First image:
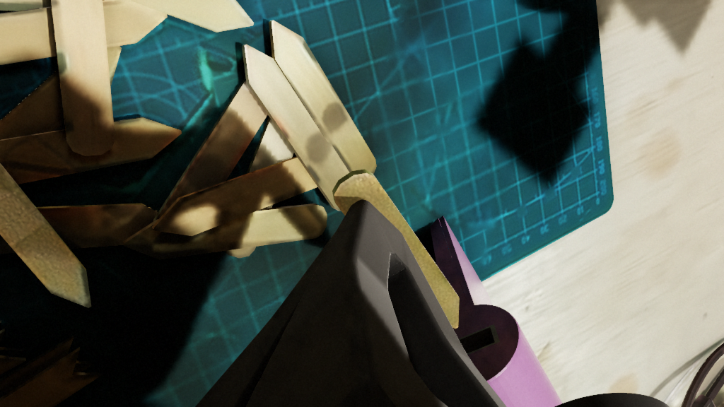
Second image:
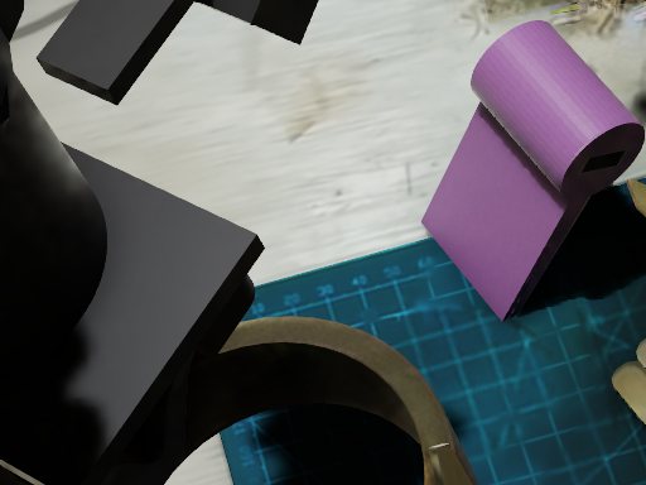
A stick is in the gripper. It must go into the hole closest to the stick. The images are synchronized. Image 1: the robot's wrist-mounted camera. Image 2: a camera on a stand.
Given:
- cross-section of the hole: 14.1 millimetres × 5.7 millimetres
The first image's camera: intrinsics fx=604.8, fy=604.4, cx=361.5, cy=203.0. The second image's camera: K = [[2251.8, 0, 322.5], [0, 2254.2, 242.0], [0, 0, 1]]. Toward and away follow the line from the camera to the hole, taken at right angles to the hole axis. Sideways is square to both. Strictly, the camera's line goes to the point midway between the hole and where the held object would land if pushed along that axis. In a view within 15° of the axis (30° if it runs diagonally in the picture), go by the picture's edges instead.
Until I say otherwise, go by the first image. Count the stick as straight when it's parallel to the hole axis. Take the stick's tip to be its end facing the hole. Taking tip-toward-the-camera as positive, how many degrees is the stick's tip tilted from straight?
-7 degrees

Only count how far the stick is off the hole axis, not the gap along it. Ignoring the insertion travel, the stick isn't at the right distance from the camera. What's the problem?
It's too close to the camera.

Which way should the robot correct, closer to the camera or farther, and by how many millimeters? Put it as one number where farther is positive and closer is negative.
+2.1 mm

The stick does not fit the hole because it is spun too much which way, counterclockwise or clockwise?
counterclockwise

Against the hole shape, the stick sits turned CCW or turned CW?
CCW
